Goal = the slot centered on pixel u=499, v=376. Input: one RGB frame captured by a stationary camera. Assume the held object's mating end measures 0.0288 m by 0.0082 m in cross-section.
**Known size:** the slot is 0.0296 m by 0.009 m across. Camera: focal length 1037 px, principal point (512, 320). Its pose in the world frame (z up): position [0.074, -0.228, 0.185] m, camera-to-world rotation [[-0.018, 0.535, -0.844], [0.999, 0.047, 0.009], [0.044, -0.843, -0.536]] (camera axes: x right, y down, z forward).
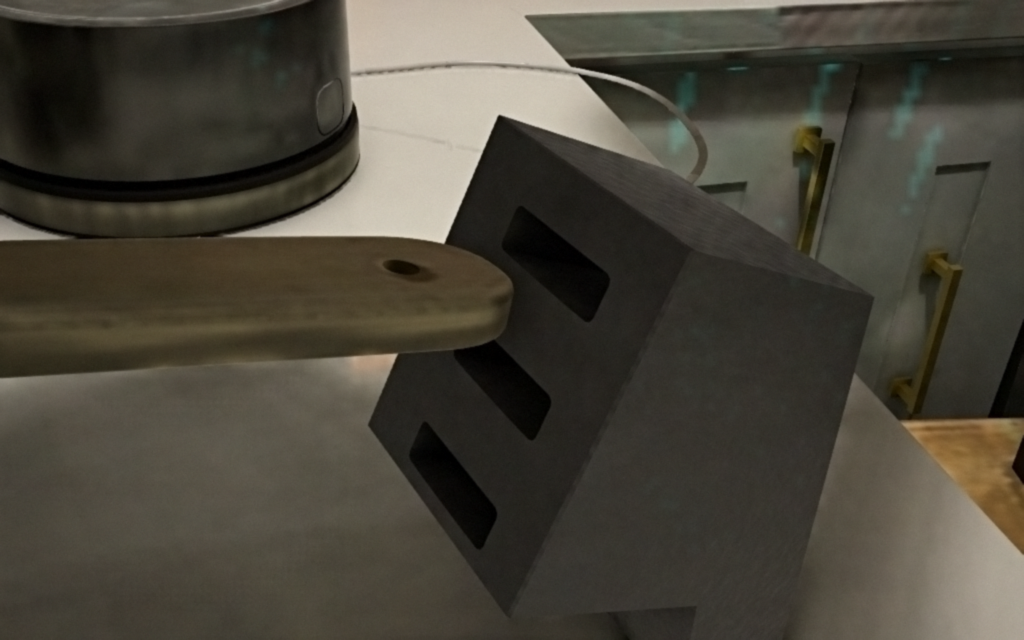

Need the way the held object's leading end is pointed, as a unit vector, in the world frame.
[-0.53, 0.82, -0.22]
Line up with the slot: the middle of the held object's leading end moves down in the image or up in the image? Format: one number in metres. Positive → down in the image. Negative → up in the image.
0.0151
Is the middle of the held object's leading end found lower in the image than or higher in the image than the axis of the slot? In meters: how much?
higher, 0.0151 m
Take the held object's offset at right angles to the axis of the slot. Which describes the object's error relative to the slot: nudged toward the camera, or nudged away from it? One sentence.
It's nudged toward the camera.
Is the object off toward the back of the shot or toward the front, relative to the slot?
Toward the front
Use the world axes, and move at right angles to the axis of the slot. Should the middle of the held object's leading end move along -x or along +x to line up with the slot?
+x
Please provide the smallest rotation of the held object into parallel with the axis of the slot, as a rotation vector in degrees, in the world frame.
[-9, -6, -1]
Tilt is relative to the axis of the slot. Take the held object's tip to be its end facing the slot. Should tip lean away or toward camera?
away
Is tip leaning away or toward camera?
toward
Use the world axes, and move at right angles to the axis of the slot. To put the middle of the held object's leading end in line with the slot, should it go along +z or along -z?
-z
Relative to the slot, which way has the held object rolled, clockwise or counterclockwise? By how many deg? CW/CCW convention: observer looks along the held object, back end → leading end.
counterclockwise, 4°
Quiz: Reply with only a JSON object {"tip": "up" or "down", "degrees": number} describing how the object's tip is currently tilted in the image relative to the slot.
{"tip": "up", "degrees": 11}
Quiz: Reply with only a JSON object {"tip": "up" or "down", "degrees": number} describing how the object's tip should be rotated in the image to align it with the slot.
{"tip": "down", "degrees": 11}
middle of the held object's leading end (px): (494, 287)
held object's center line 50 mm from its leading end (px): (199, 300)
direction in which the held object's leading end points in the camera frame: [0.82, -0.05, 0.57]
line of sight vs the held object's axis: 56°
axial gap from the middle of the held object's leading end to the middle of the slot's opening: 0.0095 m
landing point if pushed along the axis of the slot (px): (537, 295)
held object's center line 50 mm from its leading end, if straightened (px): (211, 233)
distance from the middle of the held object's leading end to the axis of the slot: 0.0167 m
